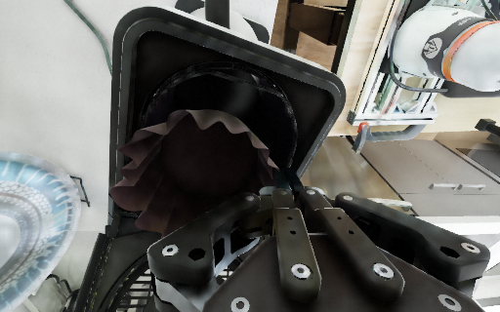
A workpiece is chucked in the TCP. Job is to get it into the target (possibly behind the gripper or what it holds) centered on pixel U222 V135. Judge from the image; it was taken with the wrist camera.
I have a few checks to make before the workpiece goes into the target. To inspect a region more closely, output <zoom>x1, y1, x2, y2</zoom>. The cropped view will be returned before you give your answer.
<zoom>40, 2, 350, 312</zoom>
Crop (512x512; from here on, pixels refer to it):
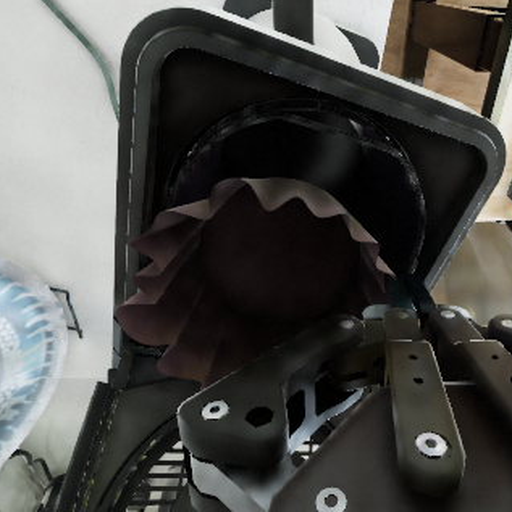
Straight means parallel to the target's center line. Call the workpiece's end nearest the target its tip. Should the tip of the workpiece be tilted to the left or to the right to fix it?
The tip should be tilted to the left.
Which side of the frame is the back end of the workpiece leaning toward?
Left
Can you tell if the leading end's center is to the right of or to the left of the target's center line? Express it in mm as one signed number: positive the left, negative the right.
12
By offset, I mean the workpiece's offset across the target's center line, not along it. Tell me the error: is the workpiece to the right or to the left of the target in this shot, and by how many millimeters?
To the left, 12 millimeters
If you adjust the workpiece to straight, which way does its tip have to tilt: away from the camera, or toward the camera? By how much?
Toward the camera, 13 degrees
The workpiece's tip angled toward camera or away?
away
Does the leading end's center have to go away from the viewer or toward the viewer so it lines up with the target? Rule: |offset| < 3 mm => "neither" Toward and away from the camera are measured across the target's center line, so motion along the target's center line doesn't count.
toward
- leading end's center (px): (281, 256)
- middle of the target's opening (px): (301, 219)
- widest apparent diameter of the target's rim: 241 px
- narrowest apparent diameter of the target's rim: 206 px
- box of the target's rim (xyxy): [175, 97, 415, 304]
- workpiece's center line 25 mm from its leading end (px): (279, 276)
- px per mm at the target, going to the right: 1.7
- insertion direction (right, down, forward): [-0.14, -0.59, 0.79]
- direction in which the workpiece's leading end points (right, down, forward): [-0.11, -0.41, 0.91]
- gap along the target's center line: 11 mm
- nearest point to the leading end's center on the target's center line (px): (302, 230)
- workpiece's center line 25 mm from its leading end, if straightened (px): (281, 284)
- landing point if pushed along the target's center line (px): (281, 244)
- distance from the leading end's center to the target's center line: 21 mm
